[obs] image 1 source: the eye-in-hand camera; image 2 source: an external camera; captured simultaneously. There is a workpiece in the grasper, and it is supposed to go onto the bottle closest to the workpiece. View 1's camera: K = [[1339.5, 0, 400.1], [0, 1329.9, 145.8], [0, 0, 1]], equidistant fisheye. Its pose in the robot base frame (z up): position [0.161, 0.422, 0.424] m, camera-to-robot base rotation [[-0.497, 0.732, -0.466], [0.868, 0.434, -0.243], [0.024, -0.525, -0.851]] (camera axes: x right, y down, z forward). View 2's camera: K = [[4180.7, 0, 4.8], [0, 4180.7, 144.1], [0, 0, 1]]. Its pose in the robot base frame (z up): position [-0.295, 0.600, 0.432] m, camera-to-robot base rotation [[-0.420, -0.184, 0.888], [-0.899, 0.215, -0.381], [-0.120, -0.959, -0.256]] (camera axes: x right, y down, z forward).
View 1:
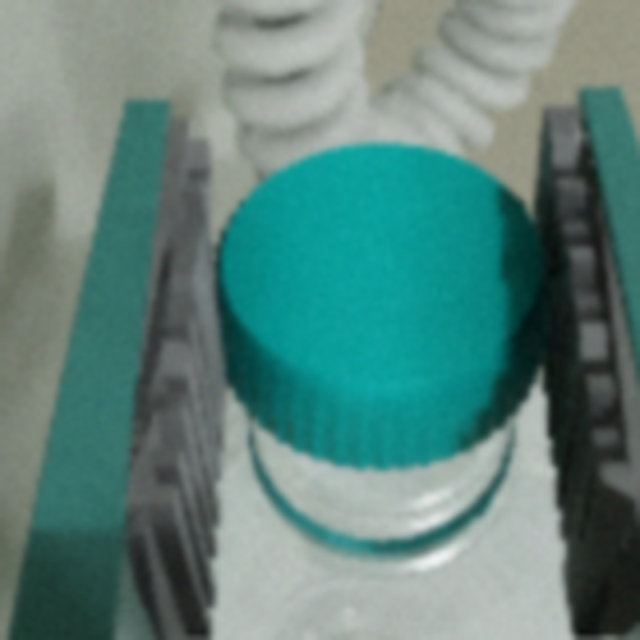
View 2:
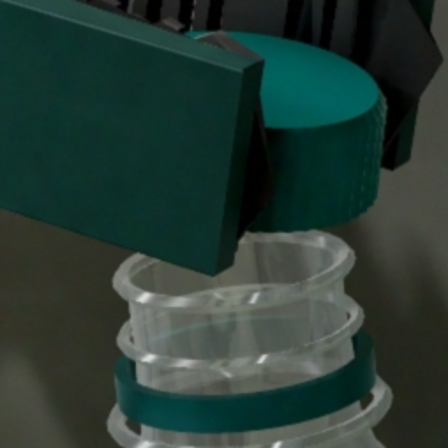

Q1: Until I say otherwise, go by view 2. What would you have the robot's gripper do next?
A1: Tilt the workpiece's upper end 12° left and 7° farther from the camera, pivoting on its bottom. Move the workpiece 2 mm left and 1 mm farther from the camera. Then guide it straight on.
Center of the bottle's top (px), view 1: x=382, y=388
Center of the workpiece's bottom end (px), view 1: x=382, y=333
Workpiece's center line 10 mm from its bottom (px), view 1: x=381, y=268
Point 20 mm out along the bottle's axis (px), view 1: x=385, y=309
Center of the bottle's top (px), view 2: x=232, y=261
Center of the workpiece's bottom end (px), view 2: x=237, y=176
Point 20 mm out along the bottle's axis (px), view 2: x=213, y=92
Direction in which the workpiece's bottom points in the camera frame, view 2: [-0.09, 0.92, 0.38]
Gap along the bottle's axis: 10 mm
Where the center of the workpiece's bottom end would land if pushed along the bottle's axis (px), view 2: x=246, y=261
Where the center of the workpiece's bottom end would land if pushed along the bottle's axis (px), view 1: x=380, y=372
